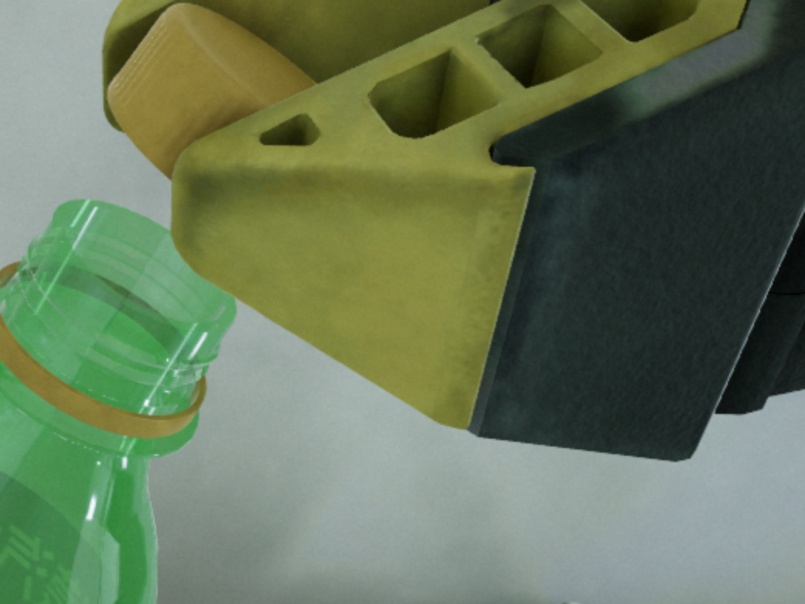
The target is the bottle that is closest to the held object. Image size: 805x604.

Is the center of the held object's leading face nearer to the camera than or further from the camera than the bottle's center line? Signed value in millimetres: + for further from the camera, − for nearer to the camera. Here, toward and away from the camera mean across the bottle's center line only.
+8.2
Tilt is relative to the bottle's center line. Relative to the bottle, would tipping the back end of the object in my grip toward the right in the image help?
No
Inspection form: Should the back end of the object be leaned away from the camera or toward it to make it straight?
The back end should be leaned 1.6° toward the camera.
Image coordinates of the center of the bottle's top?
[146, 263]
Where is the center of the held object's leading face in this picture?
[210, 161]
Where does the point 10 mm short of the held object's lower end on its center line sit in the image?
[260, 96]
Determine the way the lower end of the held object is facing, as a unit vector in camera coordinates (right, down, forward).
[-0.58, 0.71, 0.40]
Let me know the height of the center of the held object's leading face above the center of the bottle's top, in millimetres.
12.2 mm
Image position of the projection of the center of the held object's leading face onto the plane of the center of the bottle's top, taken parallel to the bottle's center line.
[161, 240]
